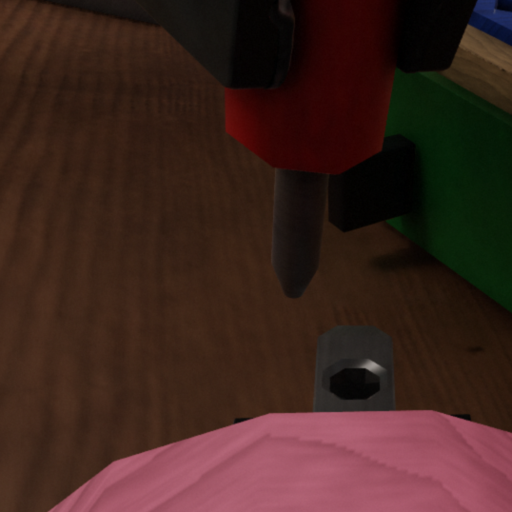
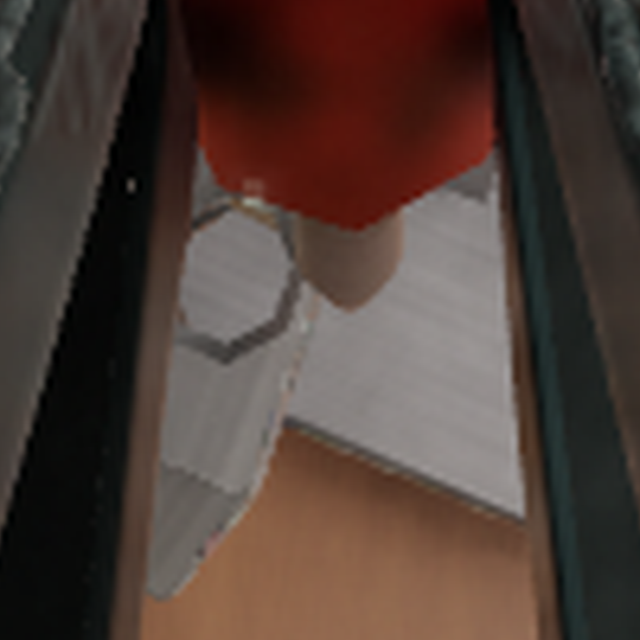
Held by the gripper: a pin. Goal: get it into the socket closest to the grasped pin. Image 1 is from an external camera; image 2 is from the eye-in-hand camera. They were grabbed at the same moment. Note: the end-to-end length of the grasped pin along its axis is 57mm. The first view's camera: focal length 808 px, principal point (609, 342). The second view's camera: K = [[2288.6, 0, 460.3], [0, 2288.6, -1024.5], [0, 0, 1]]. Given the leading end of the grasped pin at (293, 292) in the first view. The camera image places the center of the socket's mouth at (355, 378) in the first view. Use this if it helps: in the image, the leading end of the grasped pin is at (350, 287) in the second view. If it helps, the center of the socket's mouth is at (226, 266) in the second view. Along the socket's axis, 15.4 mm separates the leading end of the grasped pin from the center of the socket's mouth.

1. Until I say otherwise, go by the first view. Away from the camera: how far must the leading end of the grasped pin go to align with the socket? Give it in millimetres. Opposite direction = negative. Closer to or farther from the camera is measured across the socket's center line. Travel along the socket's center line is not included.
0
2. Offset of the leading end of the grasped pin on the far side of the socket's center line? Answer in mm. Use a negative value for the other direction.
0
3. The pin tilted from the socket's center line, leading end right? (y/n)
no
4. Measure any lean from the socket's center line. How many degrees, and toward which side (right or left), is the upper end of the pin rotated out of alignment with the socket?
5° to the right
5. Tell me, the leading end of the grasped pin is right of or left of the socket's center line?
left
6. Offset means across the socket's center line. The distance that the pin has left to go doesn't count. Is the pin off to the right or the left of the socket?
It's off to the left.
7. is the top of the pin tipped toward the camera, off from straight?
yes
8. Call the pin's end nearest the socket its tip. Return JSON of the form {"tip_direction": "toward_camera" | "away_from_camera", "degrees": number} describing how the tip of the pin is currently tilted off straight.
{"tip_direction": "away_from_camera", "degrees": 15}
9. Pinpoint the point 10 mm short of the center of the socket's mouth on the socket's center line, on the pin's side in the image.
(355, 323)
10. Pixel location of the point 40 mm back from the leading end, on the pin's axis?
(314, 20)
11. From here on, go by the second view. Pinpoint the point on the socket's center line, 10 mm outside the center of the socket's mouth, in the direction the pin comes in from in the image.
(216, 250)
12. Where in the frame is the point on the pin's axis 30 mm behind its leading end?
(343, 18)
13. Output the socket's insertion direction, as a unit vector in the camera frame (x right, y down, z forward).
[-0.03, 0.56, 0.83]
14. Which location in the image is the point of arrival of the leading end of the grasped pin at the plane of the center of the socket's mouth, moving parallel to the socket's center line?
(352, 308)
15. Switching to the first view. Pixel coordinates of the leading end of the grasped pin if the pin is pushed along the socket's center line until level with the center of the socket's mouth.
(298, 381)
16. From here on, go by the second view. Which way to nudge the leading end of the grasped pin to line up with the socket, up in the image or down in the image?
up
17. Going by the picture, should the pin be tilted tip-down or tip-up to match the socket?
tip-up
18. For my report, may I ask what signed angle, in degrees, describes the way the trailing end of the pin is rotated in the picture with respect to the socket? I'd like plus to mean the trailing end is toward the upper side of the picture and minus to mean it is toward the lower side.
+16°
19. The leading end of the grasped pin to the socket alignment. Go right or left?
left
